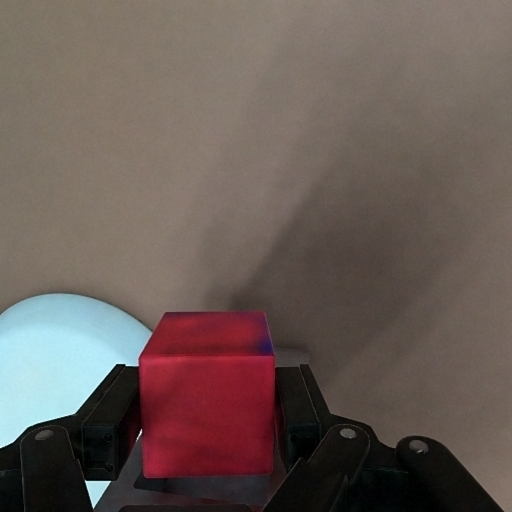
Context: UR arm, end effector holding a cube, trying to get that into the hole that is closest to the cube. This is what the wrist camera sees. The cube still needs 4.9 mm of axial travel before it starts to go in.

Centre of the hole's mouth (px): (215, 445)
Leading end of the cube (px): (212, 435)
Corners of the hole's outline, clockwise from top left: (179, 401), (279, 411), (265, 506), (131, 488)
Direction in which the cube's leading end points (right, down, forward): [-0.01, 0.98, 0.17]
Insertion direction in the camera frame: [0.01, 0.97, 0.25]
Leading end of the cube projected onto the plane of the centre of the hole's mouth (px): (213, 445)
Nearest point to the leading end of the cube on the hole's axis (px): (214, 435)
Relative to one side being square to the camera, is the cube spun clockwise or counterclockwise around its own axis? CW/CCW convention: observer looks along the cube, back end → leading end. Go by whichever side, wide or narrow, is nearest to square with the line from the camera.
Clockwise
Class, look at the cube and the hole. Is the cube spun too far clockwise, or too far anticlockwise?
anticlockwise
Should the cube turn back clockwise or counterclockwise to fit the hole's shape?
clockwise
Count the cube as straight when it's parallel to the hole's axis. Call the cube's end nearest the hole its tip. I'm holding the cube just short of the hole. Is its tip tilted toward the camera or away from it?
Toward the camera.
